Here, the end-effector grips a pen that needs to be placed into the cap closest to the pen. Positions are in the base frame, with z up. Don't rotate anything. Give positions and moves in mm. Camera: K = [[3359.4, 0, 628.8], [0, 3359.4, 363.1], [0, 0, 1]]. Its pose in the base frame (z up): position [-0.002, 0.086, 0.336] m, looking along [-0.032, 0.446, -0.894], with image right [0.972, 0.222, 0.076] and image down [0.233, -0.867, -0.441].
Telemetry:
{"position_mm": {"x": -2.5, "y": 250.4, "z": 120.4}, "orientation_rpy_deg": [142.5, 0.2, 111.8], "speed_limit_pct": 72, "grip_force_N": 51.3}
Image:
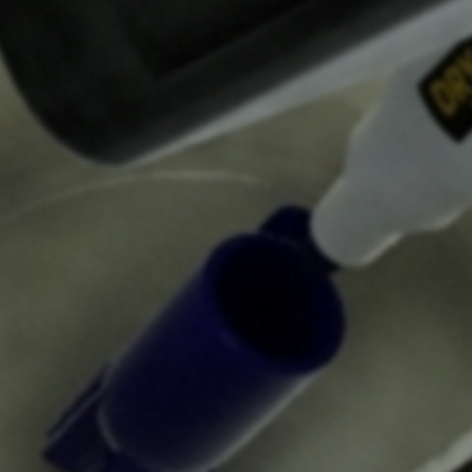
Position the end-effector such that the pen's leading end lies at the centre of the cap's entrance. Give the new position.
{"x": -4.7, "y": 247.3, "z": 118.6}
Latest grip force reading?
51.3 N
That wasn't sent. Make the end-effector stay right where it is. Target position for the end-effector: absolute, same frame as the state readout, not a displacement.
{"x": -2.5, "y": 250.4, "z": 120.4}
